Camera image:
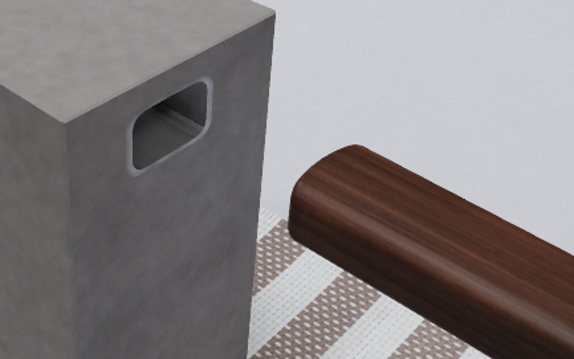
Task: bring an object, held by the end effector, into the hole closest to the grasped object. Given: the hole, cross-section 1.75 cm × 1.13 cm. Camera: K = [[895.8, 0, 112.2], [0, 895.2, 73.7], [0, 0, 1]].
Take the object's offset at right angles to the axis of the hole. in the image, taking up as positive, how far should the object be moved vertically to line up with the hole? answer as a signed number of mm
-2.6 mm
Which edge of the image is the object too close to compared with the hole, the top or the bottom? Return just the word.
top
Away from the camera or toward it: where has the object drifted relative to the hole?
Toward it
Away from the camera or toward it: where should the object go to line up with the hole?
Away from it
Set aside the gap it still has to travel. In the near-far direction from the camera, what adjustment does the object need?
Move it farther from the camera.
